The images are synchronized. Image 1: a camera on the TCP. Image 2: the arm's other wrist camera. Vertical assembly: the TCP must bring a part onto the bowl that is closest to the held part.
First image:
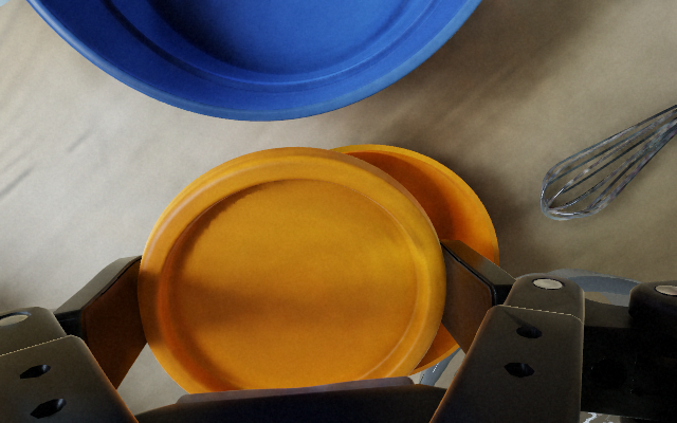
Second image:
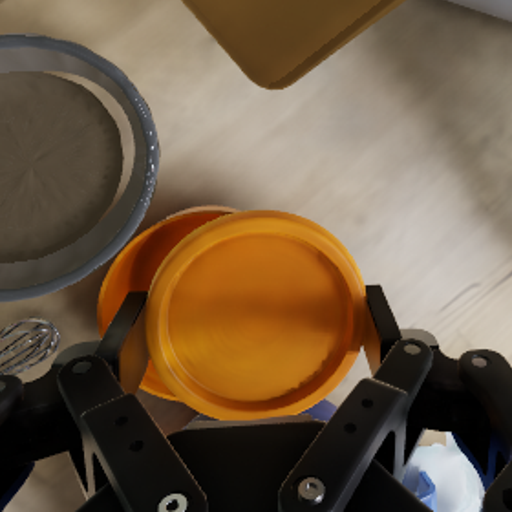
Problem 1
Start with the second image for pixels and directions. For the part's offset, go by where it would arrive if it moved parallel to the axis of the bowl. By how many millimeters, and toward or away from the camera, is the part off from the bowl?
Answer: 1 mm away from the camera.

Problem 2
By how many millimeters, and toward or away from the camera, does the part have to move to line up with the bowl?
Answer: 1 mm toward the camera.

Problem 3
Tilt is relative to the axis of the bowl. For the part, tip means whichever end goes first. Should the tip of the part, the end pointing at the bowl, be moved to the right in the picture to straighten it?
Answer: No

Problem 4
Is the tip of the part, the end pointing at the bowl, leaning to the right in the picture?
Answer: Yes
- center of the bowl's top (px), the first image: [364, 274]
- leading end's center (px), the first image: [296, 293]
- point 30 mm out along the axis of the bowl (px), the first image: [371, 335]
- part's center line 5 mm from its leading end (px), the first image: [297, 303]
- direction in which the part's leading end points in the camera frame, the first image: [-0.10, -0.33, 0.94]
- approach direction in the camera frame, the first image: [0.01, -0.32, 0.95]
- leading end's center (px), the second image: [259, 314]
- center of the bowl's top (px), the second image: [207, 308]
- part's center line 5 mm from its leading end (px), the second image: [259, 320]
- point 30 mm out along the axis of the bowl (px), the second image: [205, 349]
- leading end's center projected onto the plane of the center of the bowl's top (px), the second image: [257, 303]
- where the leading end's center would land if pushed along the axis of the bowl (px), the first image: [300, 276]
